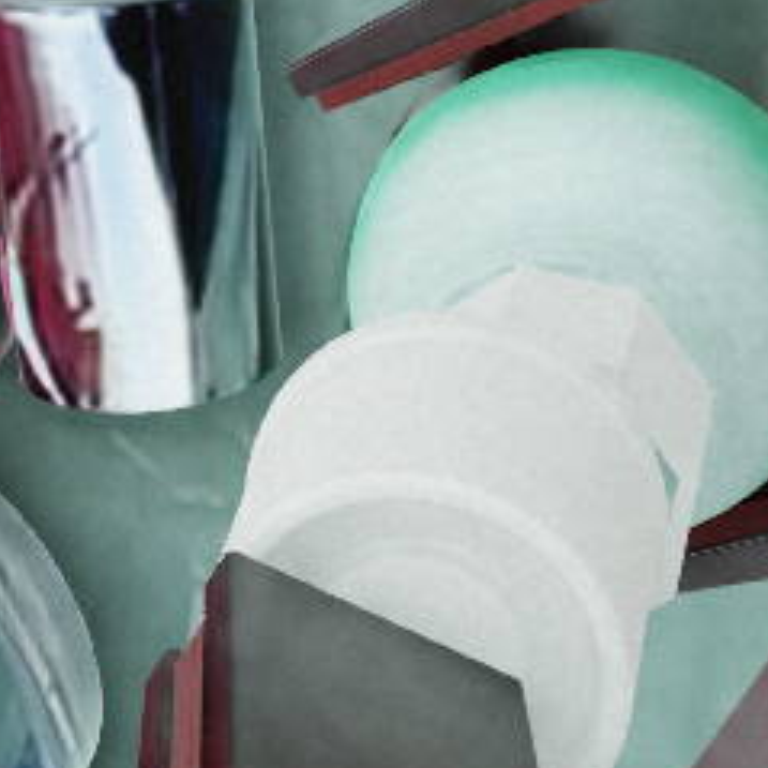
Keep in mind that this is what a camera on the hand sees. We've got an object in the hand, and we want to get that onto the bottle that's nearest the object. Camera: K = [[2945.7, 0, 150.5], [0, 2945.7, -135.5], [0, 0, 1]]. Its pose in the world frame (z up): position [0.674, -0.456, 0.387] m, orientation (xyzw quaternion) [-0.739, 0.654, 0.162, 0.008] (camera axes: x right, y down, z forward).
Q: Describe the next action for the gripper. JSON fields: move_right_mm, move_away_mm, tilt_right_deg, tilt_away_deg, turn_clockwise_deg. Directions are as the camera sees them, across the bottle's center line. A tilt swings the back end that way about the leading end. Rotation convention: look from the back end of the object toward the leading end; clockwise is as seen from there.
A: {"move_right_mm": 5.0, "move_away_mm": -0.2, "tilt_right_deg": -3, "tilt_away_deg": -3, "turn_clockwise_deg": 0}

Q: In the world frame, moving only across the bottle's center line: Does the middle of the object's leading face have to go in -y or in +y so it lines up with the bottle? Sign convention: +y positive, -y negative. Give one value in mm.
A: -5

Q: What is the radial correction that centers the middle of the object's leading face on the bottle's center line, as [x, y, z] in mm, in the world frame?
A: [-0.7, -4.9, 0.0]

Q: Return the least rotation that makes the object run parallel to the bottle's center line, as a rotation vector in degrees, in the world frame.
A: [-2, 3, 0]

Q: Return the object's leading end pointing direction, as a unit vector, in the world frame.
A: [0.06, 0.04, -1.00]

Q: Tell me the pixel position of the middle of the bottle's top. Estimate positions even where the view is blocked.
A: (528, 498)

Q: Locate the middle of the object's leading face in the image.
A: (458, 495)

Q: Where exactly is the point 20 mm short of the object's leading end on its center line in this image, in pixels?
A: (423, 630)

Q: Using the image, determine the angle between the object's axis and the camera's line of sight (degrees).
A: 28°

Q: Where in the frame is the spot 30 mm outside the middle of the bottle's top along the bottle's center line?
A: (470, 681)

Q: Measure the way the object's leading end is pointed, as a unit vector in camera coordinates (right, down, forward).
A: [0.22, -0.26, 0.94]

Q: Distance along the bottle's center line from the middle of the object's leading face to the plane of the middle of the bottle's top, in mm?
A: 3 mm

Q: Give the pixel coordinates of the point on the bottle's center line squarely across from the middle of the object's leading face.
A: (522, 517)

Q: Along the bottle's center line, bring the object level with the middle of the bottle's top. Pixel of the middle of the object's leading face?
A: (465, 477)
